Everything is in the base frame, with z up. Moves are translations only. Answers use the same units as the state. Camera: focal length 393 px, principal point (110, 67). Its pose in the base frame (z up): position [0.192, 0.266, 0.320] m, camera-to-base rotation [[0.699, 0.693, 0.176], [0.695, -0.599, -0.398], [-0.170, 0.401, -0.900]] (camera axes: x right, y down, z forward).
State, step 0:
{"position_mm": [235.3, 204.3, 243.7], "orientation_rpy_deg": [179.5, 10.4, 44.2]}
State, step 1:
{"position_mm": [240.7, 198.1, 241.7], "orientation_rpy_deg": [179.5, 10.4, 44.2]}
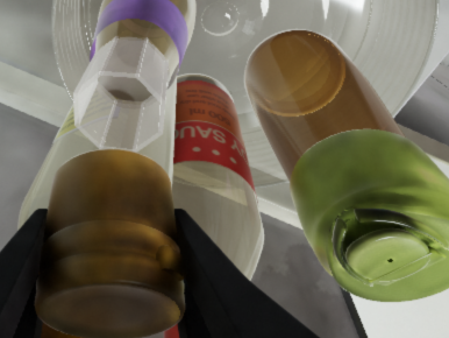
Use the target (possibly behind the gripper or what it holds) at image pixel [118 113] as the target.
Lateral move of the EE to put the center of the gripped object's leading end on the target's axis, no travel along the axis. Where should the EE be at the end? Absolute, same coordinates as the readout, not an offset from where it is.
[228.0, 211.1, 241.7]
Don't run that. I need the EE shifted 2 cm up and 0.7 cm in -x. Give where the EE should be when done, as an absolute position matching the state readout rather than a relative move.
[233.7, 198.1, 261.7]
